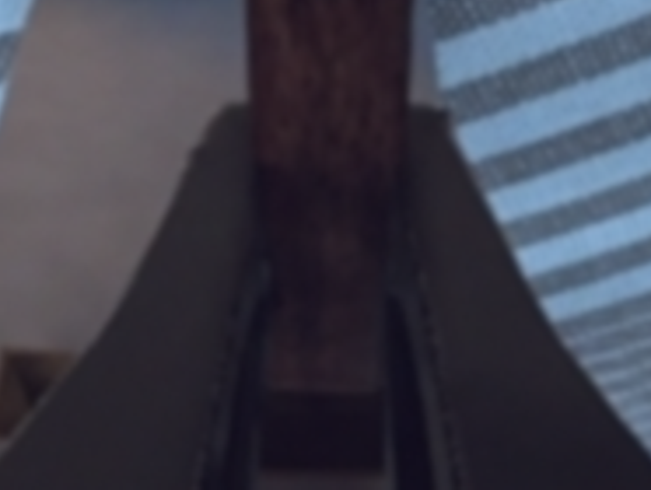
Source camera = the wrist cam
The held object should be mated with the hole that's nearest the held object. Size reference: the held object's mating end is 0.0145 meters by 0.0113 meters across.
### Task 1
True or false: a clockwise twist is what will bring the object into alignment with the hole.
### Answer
False

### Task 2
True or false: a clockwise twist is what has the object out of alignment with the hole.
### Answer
True

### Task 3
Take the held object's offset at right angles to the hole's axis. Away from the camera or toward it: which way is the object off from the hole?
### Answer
away

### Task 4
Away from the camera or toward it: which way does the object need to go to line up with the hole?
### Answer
toward
